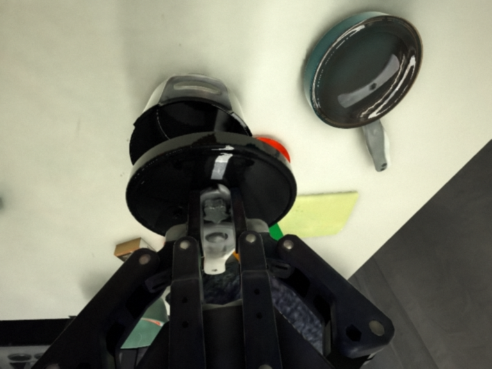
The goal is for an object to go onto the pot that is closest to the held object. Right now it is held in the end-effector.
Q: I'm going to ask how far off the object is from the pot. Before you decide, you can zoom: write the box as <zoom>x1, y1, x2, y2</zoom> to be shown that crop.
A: <zoom>50, 0, 350, 300</zoom>
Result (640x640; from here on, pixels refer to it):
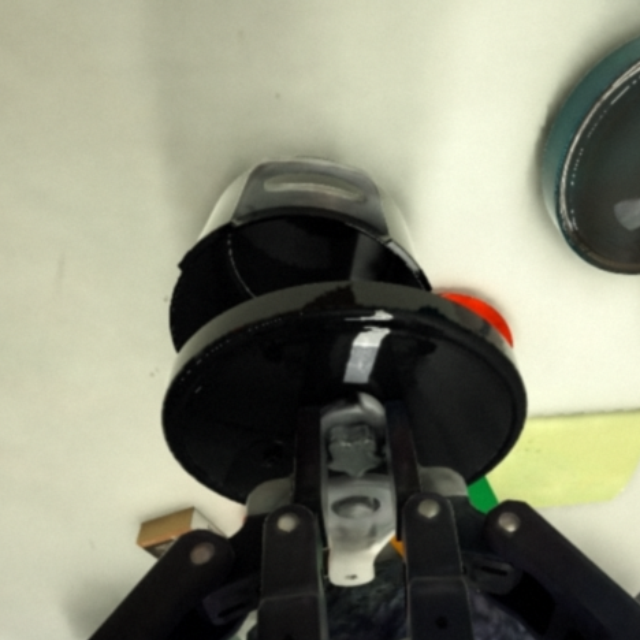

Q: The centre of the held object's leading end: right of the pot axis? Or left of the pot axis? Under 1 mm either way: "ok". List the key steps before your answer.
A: Leading end at (352, 414), pot at (307, 339)
Gap along the axis ≈ 54.8 mm
Pushed straight on, it lands at (348, 325)
Its miss has a component of 40.7 px right
Scale that way ≈ 2.32 px/mm
Offset = 40.7 / 2.32 = 17.5 mm
So: Right

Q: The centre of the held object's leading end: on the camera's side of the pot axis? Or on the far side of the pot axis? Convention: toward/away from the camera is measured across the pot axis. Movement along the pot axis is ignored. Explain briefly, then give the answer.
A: Leading end at (352, 414), pot at (307, 339)
Gap along the axis ≈ 54.8 mm
Pushed straight on, it lands at (348, 325)
Its miss has a component of 14.5 px towards the camera
Scale that way ≈ 1.87 px/mm
Offset = 14.5 / 1.87 = 7.8 mm
So: Camera's side

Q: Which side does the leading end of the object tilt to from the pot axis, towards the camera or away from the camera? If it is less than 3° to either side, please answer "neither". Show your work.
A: If it were straight, the object would be seen about 44° from end-on
It's seen about 54° from end-on
Its back end leans 54 - 44 = 10° away from the camera, so its leading end points towards the camera
So: Towards

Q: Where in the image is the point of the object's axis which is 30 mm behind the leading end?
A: (355, 488)

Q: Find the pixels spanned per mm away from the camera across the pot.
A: 1.8

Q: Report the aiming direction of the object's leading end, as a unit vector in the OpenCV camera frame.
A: [-0.11, -0.78, 0.62]

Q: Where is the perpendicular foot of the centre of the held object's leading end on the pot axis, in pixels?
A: (303, 429)
